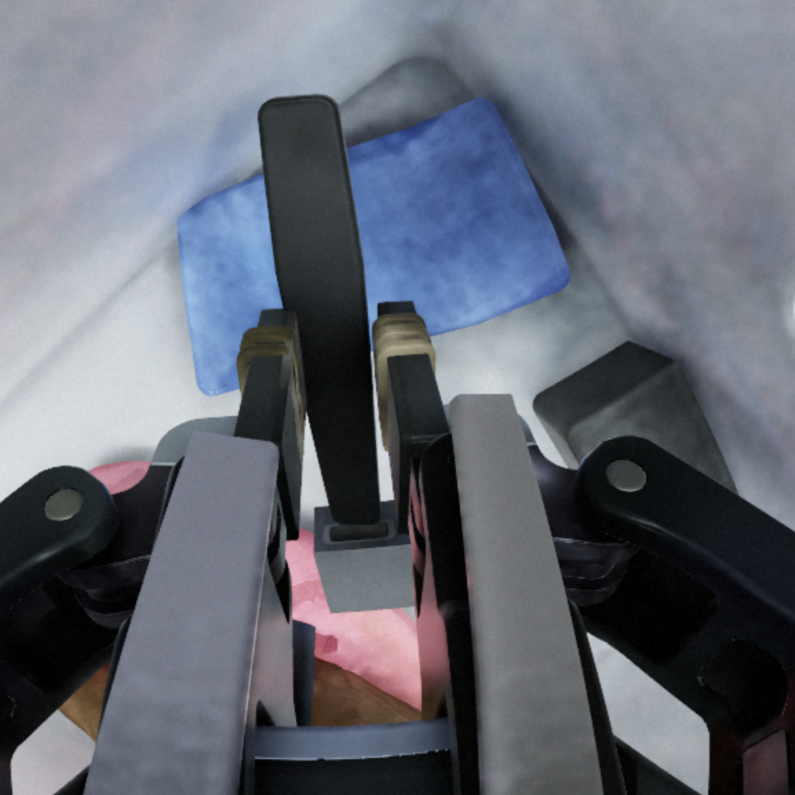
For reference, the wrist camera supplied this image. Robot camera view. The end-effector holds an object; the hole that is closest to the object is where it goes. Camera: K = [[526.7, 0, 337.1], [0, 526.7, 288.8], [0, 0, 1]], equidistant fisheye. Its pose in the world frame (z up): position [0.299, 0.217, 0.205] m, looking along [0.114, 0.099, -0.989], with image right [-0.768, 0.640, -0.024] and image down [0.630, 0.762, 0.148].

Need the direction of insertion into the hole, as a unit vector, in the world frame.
[0.52, 0.79, -0.34]
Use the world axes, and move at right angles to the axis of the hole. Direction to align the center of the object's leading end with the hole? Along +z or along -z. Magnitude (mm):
+z, 2.4 mm
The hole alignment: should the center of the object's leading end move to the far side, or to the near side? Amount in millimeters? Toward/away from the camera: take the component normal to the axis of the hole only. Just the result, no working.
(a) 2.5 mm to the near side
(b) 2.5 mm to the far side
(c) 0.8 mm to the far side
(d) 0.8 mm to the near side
a
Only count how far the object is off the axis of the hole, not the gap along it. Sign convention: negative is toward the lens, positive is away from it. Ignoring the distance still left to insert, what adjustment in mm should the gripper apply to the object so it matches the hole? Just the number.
-2.5
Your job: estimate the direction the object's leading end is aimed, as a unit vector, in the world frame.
[0.52, 0.78, -0.35]
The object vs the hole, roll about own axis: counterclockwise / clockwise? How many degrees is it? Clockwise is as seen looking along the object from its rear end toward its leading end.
Clockwise, 7°
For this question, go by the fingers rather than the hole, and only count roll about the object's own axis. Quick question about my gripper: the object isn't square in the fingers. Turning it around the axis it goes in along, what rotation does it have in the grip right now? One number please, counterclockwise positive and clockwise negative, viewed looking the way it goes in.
-7°
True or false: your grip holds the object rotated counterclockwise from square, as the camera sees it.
False
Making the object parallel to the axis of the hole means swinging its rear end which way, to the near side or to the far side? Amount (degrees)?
Far side, 1°
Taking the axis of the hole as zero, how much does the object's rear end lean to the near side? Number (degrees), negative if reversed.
+1
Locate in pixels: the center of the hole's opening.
[358, 531]
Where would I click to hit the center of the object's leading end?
[357, 520]
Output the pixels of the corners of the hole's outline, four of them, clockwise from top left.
[329, 526], [387, 521], [389, 537], [329, 542]
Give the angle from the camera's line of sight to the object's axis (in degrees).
36°
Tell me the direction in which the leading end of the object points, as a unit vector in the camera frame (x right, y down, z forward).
[0.11, 0.87, 0.48]
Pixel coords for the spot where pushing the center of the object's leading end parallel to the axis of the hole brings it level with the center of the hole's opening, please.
[358, 524]
